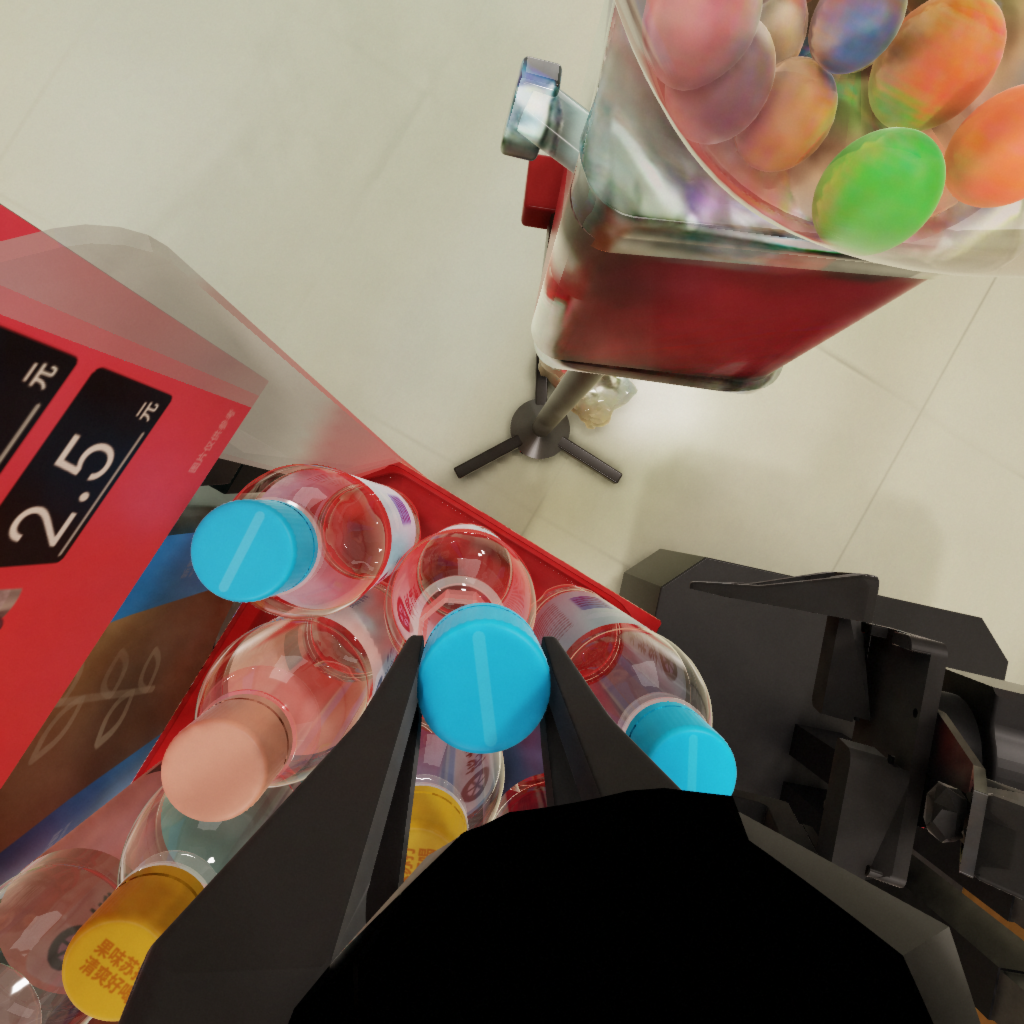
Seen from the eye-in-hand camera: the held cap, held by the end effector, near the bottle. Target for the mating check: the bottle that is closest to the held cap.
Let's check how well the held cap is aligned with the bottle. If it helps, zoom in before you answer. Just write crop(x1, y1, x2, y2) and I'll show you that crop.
crop(360, 550, 610, 800)
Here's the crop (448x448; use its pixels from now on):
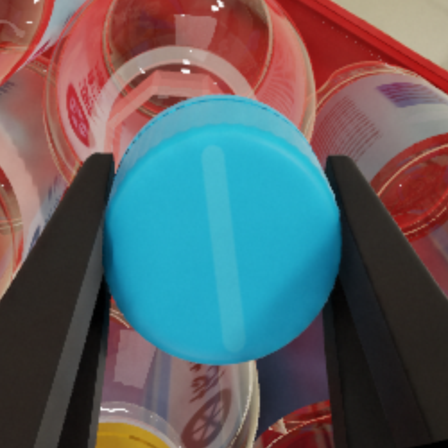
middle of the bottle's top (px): (173, 157)
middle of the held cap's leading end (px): (219, 200)
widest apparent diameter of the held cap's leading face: 215 px
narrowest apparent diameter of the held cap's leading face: 209 px
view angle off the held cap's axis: 15.5°
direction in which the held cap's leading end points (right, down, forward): [-0.08, 0.01, 1.00]
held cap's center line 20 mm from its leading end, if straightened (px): (222, 247)
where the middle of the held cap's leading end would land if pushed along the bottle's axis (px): (216, 162)
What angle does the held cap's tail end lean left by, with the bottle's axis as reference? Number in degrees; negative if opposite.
-0.5
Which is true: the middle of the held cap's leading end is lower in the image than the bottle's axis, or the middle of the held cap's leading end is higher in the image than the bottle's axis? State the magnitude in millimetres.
lower, 1 mm
